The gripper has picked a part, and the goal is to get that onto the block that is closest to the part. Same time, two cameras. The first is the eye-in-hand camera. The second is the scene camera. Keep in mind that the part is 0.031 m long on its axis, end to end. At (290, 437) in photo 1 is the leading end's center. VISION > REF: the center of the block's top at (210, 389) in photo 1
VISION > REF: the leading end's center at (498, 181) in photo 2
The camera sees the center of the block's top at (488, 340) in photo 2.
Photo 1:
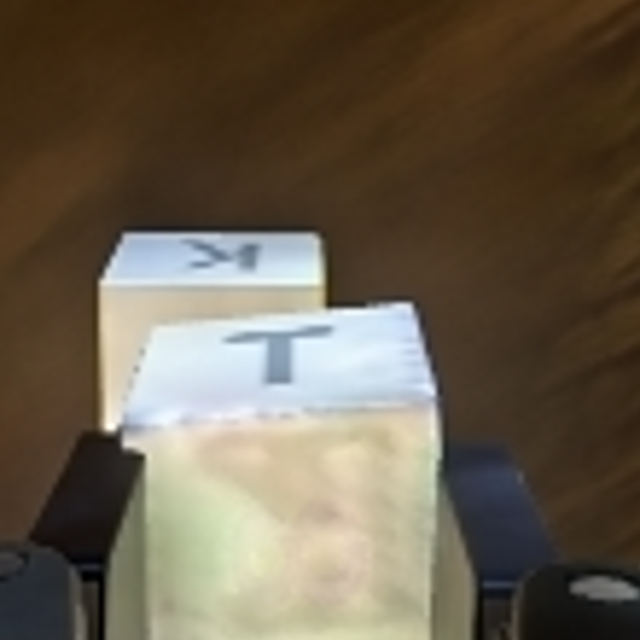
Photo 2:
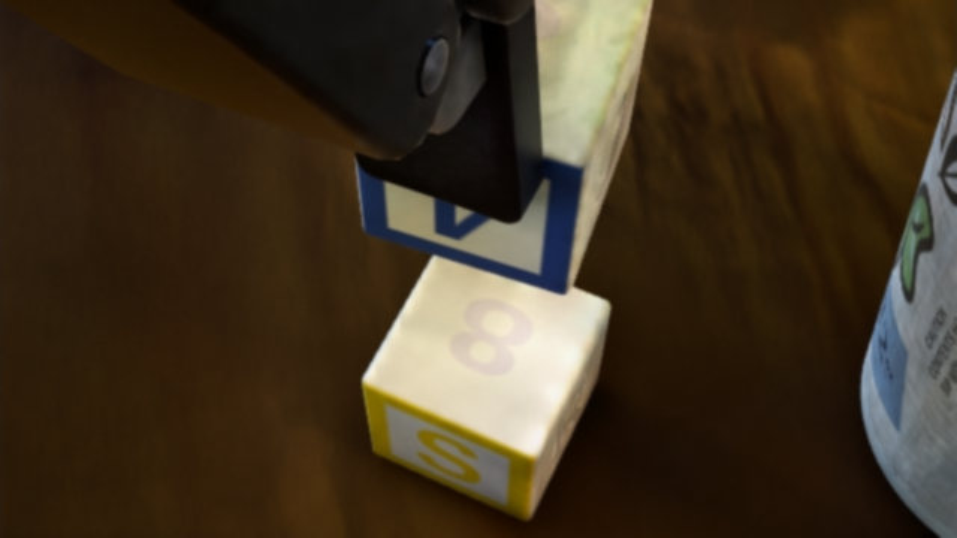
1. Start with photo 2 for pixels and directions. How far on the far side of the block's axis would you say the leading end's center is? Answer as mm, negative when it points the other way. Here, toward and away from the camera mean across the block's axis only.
11.3
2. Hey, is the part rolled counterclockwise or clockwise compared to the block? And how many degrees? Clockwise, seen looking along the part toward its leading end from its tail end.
counterclockwise, 6 deg
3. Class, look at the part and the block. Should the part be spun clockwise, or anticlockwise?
clockwise
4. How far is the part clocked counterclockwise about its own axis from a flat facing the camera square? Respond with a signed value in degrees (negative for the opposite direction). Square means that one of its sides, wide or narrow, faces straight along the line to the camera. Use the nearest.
-17
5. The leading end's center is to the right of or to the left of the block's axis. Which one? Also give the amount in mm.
right, 0.8 mm
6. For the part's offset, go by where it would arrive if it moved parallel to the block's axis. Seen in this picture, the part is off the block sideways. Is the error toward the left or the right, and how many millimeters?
Toward the right, 0.8 mm
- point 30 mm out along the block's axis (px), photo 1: (195, 475)
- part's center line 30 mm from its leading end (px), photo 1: (291, 548)
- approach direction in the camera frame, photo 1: [0.06, -0.33, 0.94]
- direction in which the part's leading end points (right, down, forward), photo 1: [0.06, -0.34, 0.94]
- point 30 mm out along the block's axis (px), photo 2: (490, 238)
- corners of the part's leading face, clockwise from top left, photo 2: (435, 72), (630, 127), (568, 300), (360, 236)
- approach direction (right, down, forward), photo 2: [0.00, 0.50, 0.87]
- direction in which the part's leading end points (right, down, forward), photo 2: [-0.01, 0.50, 0.86]
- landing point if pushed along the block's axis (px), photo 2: (495, 276)
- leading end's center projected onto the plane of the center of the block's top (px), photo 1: (291, 364)
